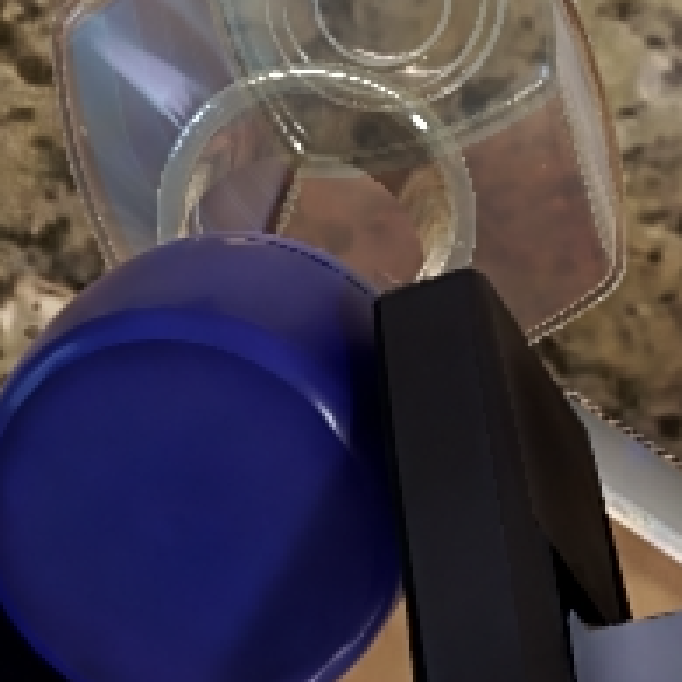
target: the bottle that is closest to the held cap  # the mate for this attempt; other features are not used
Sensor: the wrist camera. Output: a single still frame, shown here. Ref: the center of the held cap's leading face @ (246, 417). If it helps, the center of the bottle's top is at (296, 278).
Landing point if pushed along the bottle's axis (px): (278, 315)
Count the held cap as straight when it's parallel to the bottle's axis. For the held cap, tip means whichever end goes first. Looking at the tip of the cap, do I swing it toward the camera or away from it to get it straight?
Toward
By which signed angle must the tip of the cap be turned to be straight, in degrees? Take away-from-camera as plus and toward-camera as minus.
-2°
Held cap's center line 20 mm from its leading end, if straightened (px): (207, 540)
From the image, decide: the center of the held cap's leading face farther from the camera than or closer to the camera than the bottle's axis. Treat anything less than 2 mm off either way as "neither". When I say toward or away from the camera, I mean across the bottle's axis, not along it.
Farther
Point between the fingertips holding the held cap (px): (226, 456)
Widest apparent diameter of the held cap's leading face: 391 px
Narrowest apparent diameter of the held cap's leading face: 359 px
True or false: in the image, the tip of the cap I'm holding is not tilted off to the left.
True
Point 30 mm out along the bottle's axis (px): (256, 409)
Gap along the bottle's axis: 23 mm
